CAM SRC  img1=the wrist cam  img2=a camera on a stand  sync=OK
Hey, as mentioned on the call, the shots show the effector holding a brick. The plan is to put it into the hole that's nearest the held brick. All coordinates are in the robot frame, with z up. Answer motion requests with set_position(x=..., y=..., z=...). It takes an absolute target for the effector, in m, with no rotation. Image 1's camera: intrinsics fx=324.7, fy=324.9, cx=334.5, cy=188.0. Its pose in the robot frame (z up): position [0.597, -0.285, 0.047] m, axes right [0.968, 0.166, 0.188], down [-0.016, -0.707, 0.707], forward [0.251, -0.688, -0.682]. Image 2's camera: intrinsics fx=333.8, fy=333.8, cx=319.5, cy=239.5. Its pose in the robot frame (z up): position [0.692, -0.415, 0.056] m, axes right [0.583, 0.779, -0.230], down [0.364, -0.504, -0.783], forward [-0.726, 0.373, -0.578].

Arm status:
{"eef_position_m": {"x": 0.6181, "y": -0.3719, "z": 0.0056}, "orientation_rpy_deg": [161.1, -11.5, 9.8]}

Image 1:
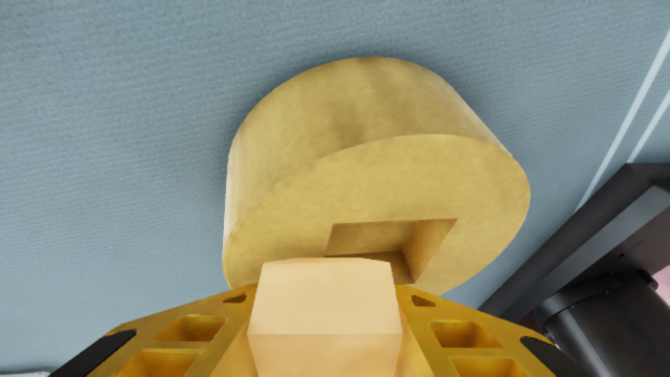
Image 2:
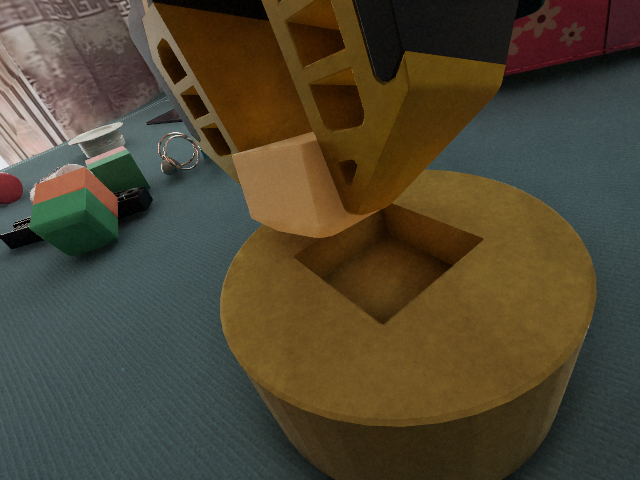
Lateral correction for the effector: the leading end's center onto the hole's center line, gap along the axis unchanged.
set_position(x=0.6355, y=-0.3678, z=0.0056)
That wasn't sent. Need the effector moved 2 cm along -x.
set_position(x=0.5981, y=-0.3719, z=0.0056)
